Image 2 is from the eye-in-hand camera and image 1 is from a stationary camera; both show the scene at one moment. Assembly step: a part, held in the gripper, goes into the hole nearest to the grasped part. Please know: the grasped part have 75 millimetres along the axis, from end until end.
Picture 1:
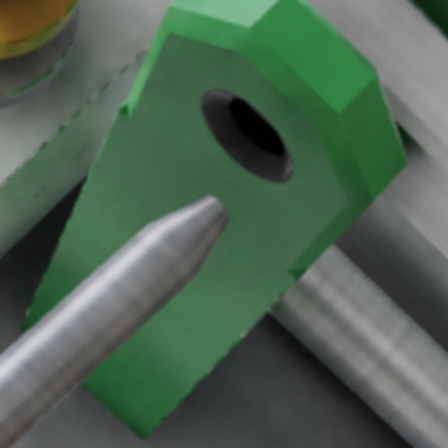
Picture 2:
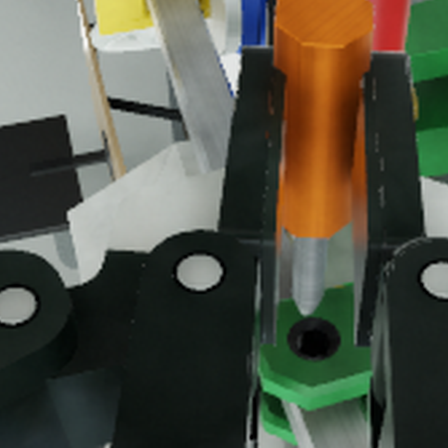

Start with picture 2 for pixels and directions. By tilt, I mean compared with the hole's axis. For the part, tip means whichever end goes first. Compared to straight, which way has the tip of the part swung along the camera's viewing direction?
Away from the camera
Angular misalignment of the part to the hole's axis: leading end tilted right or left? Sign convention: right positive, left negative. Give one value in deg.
0
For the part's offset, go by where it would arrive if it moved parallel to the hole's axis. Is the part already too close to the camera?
No
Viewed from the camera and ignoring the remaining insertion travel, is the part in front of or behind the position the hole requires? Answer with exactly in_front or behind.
behind
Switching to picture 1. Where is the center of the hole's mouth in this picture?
(247, 137)
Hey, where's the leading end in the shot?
(217, 209)
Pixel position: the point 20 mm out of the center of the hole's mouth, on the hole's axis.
(95, 287)
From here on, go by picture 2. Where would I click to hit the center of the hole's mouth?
(313, 339)
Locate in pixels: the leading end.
(306, 309)
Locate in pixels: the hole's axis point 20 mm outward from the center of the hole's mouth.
(318, 281)
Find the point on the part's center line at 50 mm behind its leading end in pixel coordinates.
(316, 138)
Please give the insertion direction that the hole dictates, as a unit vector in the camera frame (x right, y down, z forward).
[-0.08, 0.78, 0.62]
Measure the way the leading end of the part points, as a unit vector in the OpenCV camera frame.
[-0.07, 0.75, 0.66]
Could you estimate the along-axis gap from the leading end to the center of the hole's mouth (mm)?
7.4 mm
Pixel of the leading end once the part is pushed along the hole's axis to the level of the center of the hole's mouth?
(305, 329)
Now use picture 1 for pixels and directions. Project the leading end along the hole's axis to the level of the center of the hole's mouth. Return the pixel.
(271, 155)
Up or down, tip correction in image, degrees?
Up 3°
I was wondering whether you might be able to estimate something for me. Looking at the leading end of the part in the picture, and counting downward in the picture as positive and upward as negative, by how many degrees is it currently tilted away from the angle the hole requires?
+3°
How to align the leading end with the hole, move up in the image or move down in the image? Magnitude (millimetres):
up, 2.6 mm
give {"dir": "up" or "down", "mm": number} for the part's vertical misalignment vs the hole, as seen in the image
{"dir": "down", "mm": 2.6}
